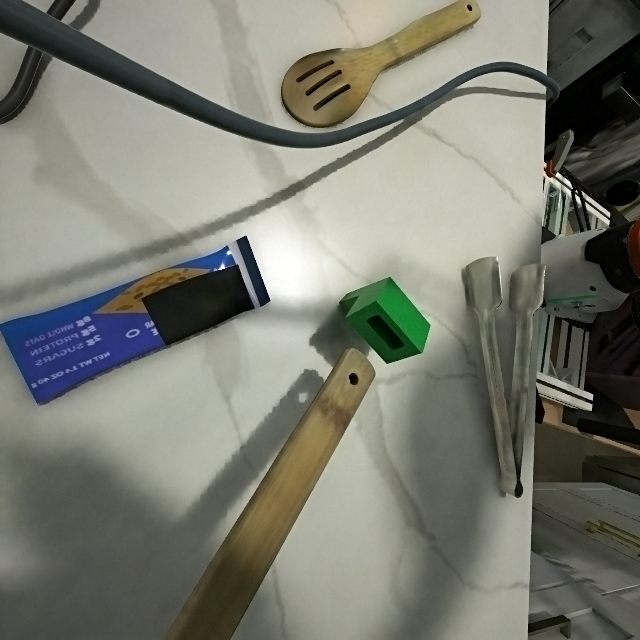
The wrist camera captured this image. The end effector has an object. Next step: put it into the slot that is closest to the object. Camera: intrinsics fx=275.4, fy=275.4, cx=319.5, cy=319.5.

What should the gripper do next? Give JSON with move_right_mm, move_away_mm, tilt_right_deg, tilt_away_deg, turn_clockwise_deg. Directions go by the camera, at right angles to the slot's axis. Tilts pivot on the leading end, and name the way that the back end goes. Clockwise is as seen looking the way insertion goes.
{"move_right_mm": 6.4, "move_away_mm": -18.5, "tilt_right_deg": 4, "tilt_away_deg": -5, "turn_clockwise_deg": 2}
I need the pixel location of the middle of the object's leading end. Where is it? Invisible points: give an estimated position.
[362, 357]
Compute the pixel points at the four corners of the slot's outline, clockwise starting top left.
[365, 320], [377, 313], [405, 345], [392, 350]
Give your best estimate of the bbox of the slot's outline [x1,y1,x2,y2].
[365, 313, 405, 350]
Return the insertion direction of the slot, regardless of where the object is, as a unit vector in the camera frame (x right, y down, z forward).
[0.45, -0.60, 0.66]
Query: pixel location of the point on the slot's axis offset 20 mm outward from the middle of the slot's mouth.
[375, 354]
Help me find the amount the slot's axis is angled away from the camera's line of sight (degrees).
44 degrees
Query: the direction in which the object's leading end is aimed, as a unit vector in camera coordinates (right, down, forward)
[0.51, -0.63, 0.58]
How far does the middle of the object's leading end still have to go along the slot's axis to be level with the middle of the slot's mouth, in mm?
11 mm
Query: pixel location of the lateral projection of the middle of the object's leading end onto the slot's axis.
[380, 344]
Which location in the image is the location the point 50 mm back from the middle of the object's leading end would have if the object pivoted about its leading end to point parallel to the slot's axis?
[330, 421]
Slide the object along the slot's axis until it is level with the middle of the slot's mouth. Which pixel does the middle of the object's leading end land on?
[367, 346]
